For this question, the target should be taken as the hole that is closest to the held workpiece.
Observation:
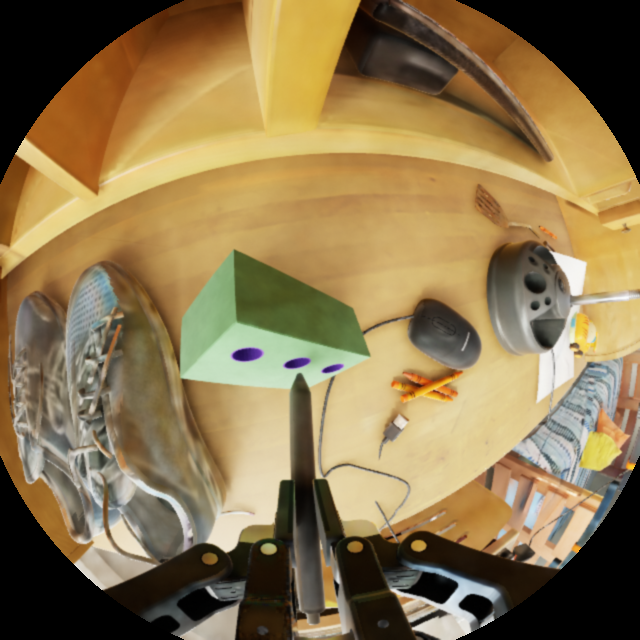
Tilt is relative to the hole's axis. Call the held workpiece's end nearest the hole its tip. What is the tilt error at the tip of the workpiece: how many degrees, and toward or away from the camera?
9° away from the camera

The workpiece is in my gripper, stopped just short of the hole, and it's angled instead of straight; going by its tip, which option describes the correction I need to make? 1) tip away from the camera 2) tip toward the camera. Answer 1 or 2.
2

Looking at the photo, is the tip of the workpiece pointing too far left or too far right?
It's pointing too far right.
